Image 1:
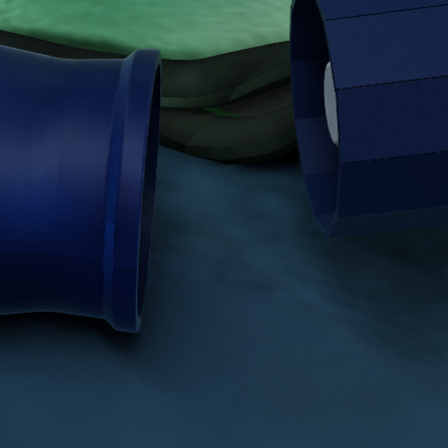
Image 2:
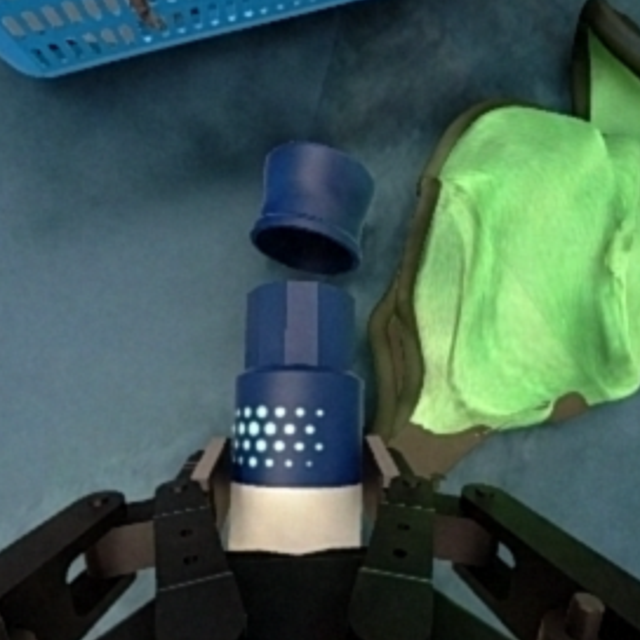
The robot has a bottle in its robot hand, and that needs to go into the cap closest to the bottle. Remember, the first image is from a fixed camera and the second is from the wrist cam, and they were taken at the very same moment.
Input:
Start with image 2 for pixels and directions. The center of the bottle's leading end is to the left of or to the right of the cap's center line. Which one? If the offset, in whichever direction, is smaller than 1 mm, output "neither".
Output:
right
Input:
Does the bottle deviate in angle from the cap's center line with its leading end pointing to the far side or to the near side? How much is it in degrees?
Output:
far side, 5°
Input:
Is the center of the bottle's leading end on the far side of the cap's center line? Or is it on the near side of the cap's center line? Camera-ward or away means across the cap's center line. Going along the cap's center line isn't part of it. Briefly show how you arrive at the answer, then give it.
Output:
Image 2: leading end at x=300, y=300, cap at x=305, y=253
Image 1: leading end at x=312, y=106, cap at x=149, y=192
Let g be the gap along the axis, d the offset away from image 2's camera, and s the offset to the right in image 2
s ≈ 2.4 mm
In image 2 it looks 17.0 mm out along the axis: 0.94 g + 0.35 d = 17.0
In image 1 it looks -15.1 mm across the axis (down is positive): 0.77 d - 0.64 s = -15.1
Solving: g = 24.6 mm, d = -17.6 mm
Answer: near side
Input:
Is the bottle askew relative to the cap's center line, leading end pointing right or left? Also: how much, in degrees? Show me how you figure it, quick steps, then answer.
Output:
Leading end at x=300, y=300
50 mm back along its center line: x=297, y=430
If it were straight, that would be at x=273, y=427
The difference has a component of 24.4 px right
At about 2.61 px/mm, that's 24.4 / 2.61 = 9.3 mm
Its tail end leans asin(9.3 / 50) = 11° that way, so its leading end points left
Answer: left, 11°
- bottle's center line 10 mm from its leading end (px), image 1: x=377, y=98
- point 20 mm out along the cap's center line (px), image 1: x=270, y=200
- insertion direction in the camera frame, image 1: [-0.98, -0.08, 0.19]
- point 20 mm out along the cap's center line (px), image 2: x=295, y=299
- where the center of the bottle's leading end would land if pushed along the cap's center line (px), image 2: x=314, y=237
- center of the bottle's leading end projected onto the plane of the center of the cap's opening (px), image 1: x=154, y=98
